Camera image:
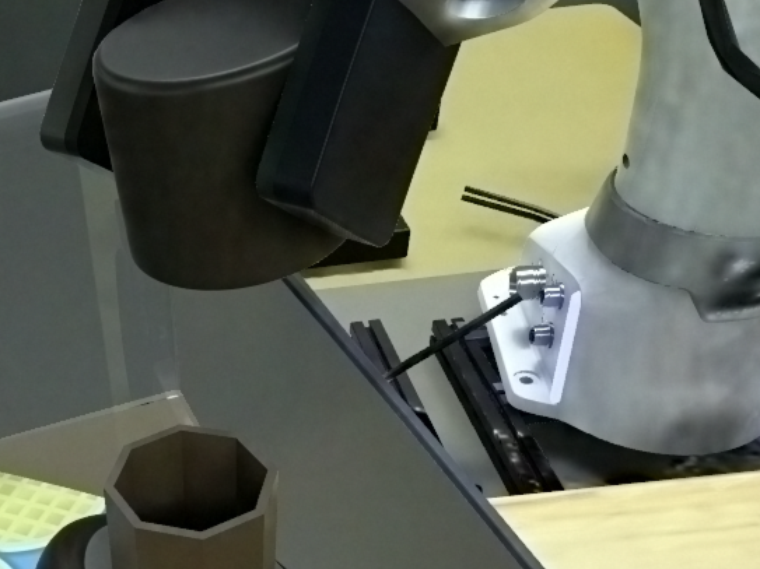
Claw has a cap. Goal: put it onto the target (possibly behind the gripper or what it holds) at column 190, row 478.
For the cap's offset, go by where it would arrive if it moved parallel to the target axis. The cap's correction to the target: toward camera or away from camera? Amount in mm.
Toward camera, 14 mm.

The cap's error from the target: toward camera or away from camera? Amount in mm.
Away from camera, 14 mm.

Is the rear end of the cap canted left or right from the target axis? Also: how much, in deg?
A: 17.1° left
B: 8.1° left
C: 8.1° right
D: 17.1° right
B

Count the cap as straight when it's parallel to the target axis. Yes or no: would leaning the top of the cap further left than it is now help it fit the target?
no

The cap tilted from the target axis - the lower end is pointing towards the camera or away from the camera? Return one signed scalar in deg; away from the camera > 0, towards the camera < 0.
1.8

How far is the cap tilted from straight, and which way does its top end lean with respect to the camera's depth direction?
1.8 degrees, top end toward the camera

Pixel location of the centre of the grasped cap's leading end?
(242, 226)

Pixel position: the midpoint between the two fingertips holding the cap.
(201, 199)

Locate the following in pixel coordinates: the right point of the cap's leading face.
(360, 205)

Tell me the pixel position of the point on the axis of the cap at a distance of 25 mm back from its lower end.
(212, 40)

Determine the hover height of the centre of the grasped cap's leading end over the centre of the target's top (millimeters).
32 mm

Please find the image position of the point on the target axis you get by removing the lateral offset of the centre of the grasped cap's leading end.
(182, 284)

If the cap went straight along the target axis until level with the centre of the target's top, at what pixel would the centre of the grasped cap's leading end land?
(241, 416)

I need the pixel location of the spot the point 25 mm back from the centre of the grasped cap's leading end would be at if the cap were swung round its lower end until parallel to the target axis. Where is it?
(242, 33)
